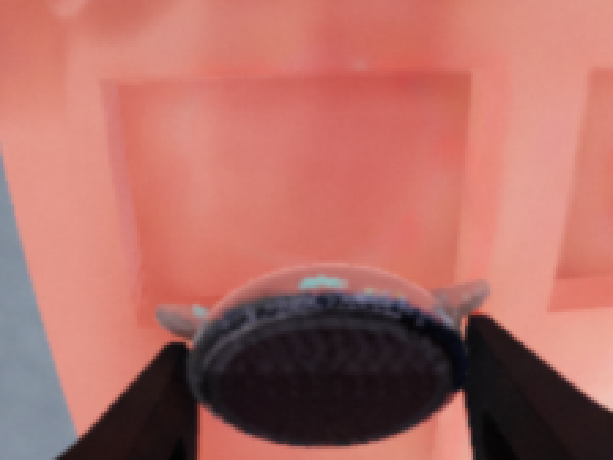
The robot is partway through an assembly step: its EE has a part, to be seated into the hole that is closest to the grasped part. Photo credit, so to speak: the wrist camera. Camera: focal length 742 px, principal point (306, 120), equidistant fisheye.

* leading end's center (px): (326, 332)
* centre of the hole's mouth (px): (296, 212)
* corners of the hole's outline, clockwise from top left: (96, 77), (488, 66), (466, 320), (137, 328)
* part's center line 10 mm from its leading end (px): (328, 384)
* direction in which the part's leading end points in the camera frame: [-0.01, -0.60, 0.80]
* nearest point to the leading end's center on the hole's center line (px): (295, 300)
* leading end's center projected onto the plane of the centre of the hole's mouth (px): (322, 242)
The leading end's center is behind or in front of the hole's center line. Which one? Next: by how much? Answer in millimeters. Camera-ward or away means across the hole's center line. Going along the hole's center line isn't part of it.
7 mm behind
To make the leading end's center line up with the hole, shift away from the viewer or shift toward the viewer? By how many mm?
7 mm toward
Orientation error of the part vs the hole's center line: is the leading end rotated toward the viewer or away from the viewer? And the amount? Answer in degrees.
14 degrees toward
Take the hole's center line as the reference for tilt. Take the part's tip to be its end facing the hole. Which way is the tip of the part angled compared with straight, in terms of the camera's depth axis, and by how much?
Toward the camera, 14°
